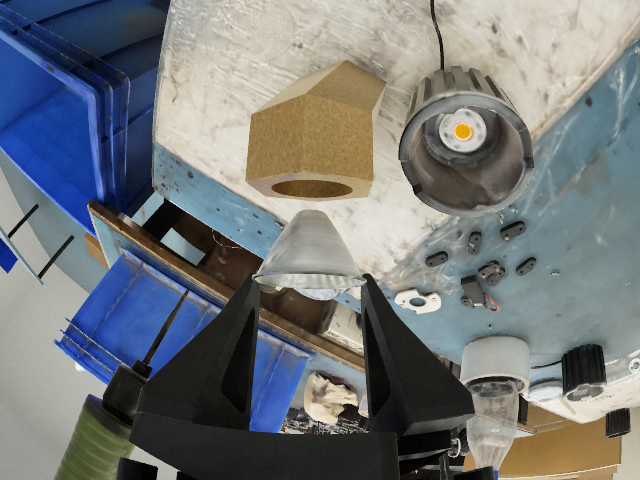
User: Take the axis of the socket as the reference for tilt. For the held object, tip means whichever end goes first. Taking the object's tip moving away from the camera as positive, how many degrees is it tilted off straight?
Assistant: 12°
